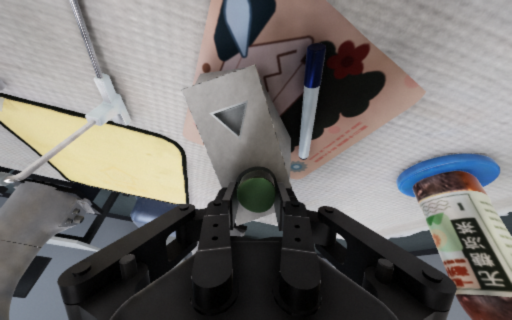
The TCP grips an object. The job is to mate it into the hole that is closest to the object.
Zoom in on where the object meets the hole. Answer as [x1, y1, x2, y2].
[190, 150, 290, 250]
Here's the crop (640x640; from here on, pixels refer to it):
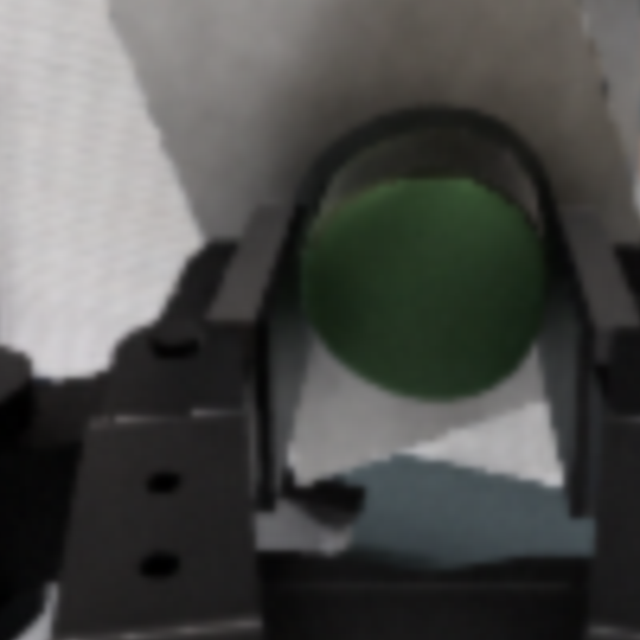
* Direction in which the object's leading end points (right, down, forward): [0.01, -0.26, 0.96]
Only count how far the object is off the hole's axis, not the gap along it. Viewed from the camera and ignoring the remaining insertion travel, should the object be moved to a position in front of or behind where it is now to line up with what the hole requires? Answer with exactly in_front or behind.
behind
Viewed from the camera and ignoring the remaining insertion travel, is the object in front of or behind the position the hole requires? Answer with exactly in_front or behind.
in_front
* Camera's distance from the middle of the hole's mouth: 16.4 cm
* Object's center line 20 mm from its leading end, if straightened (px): [447, 295]
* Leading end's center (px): [431, 230]
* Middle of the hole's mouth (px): [426, 234]
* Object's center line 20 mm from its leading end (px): [430, 297]
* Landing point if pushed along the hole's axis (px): [429, 222]
